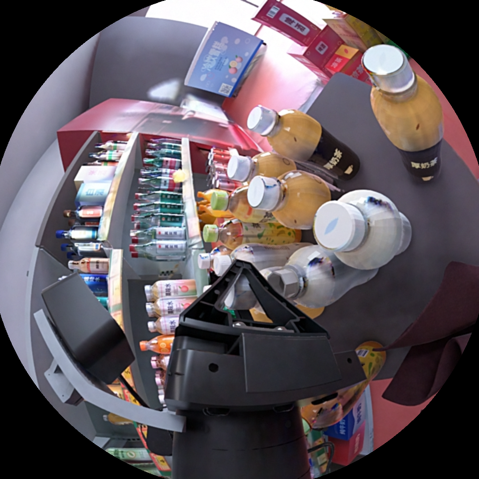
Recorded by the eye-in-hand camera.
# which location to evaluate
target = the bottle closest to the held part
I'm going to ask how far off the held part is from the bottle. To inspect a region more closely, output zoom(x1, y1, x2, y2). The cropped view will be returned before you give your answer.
zoom(200, 230, 300, 330)
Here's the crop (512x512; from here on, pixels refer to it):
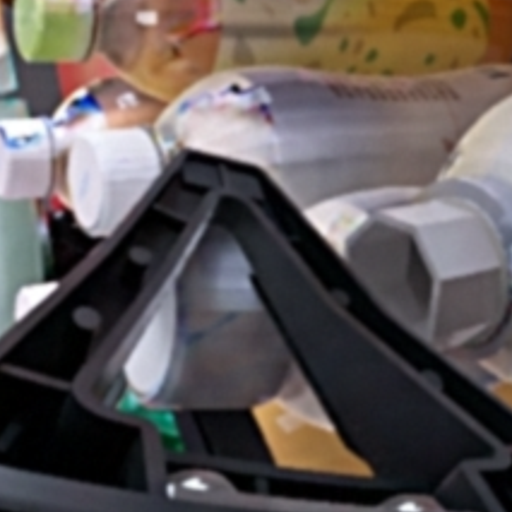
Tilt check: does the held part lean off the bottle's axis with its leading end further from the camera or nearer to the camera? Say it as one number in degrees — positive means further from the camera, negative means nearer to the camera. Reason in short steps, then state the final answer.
If it were straight, the held part would be seen about 58° from end-on
It's seen about 65° from end-on
Its tail end leans 65 - 58 = 7° further from the camera, so its leading end points nearer to the camera
Answer: -7
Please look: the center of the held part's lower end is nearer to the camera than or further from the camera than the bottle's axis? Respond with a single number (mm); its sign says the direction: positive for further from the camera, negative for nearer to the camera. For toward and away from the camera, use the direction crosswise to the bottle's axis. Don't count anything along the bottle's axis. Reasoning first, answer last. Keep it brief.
Leading end at [255, 307], bottle at [386, 285]
Gap along the axis ≈ 23.2 mm
Pushed straight on, it lands at [371, 287]
Its miss has a component of 15.1 px further from the camera
Scale that way ≈ 3.85 px/mm
Offset = 15.1 / 3.85 = 3.9 mm
Answer: 3.9
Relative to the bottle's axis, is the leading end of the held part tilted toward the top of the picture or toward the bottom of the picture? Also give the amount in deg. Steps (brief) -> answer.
Leading end at [255, 307]
10 mm back along its center line: [195, 307]
If it were straight, that would be at [199, 316]
The difference has a component of 10.0 px toward the top of the picture
At about 6.64 px/mm, that's 10.0 / 6.64 = 1.5 mm
Its tail end leans asin(1.5 / 10) = 9° that way, so its leading end points toward the bottom of the picture
Answer: 9 degrees down
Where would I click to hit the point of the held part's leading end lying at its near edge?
[303, 297]
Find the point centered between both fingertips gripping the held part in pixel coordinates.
[176, 254]
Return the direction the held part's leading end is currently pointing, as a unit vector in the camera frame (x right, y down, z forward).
[0.93, 0.12, 0.36]
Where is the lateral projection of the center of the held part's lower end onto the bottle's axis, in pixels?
[269, 306]
